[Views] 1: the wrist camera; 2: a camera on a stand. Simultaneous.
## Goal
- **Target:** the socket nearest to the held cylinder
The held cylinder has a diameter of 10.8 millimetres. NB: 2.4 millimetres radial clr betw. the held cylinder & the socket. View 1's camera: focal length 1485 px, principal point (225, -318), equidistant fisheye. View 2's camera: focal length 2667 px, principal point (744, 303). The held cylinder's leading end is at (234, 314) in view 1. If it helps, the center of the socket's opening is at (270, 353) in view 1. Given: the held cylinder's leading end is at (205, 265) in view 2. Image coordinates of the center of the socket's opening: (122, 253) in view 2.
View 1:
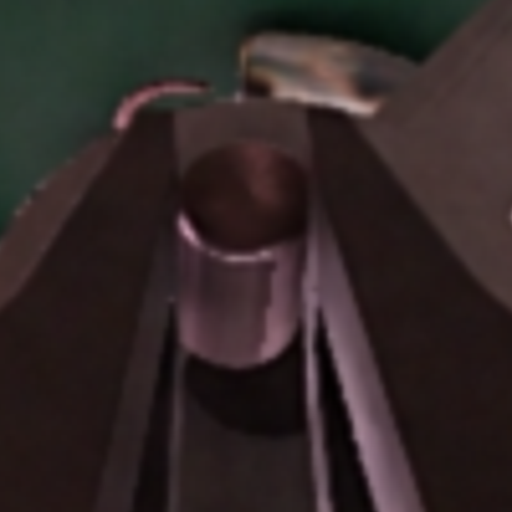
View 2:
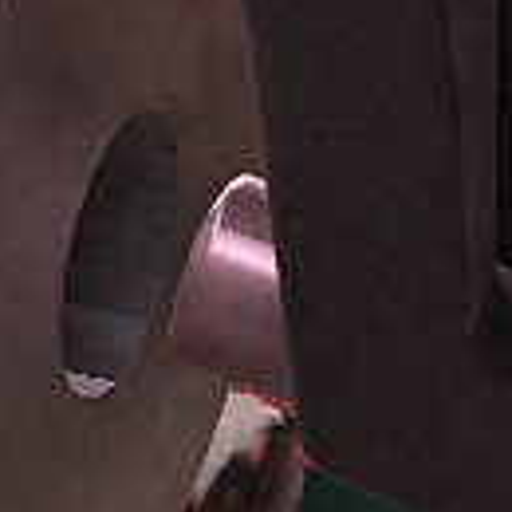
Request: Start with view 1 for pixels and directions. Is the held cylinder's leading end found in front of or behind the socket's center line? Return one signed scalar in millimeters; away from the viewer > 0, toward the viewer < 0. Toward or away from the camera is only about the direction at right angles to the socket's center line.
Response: 1.9
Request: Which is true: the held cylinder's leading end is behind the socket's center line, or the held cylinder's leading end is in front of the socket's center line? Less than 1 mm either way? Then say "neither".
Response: Behind
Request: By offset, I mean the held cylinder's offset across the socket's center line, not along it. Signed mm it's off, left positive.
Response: 3.6 mm
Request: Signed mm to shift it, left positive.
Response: -3.6 mm
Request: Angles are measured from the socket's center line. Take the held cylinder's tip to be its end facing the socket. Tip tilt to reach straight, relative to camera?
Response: 9° away from the camera.
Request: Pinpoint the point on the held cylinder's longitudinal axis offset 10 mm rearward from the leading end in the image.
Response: (241, 253)
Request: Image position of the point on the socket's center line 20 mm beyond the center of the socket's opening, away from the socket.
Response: (289, 267)
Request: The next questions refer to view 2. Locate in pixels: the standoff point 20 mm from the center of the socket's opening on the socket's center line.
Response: (487, 336)
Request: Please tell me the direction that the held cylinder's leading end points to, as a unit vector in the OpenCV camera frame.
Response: [-0.94, -0.34, 0.00]
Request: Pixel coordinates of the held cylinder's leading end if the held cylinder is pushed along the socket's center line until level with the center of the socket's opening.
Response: (148, 252)
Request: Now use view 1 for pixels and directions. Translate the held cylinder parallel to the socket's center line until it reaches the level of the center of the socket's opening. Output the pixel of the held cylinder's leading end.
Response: (232, 327)
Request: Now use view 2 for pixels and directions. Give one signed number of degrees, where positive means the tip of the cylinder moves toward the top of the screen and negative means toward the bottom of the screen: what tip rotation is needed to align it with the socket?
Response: -7
